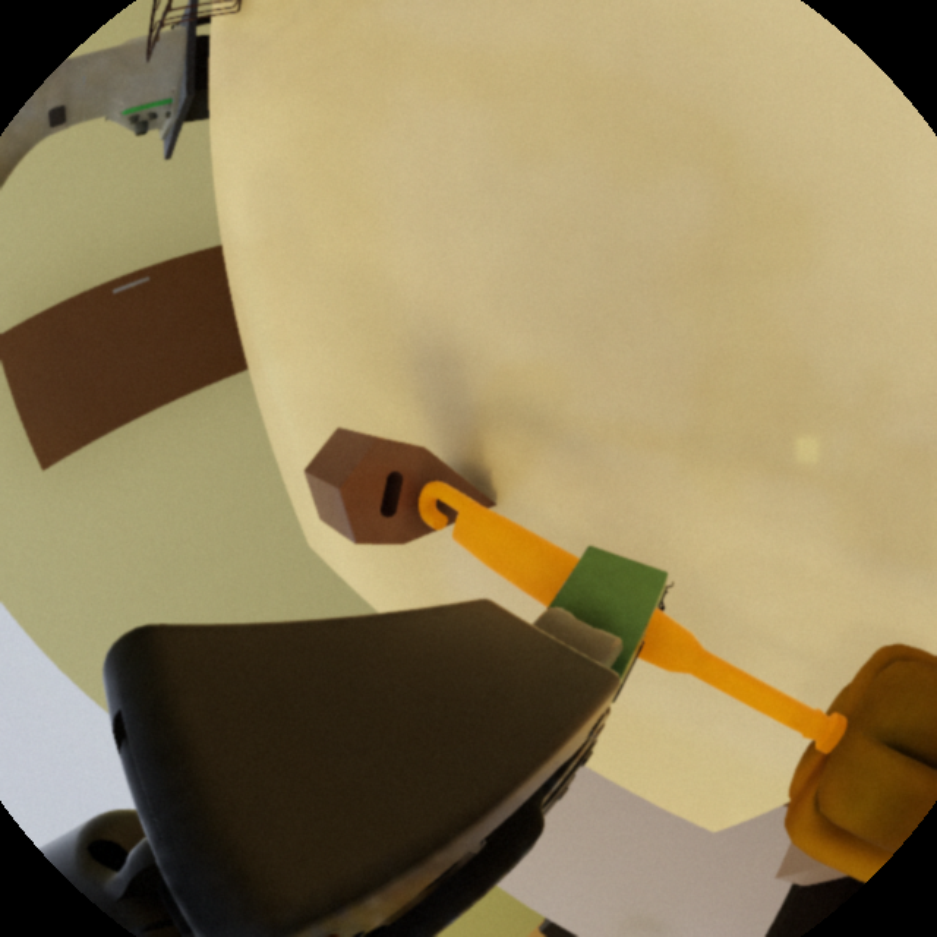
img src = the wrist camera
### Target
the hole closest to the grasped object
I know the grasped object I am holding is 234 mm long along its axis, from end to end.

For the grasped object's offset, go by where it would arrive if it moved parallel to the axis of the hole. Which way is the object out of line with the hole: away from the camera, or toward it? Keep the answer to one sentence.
It is out of line away from the camera.
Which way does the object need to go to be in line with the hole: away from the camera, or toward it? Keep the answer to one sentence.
It needs to go toward the camera.
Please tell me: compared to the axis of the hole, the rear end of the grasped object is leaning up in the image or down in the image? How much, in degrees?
8 degrees down
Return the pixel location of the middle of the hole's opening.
(391, 494)
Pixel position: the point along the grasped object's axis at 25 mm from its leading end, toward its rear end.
(464, 521)
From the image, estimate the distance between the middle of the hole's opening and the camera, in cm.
14.8 cm
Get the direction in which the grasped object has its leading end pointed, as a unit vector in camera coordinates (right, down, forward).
[-0.64, -0.32, 0.70]
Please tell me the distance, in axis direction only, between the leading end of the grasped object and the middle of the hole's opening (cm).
0.29
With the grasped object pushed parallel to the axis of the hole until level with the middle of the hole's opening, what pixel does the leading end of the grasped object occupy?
(418, 492)
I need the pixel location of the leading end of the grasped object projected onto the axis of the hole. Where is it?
(396, 496)
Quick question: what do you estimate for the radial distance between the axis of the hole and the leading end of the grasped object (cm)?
1.29
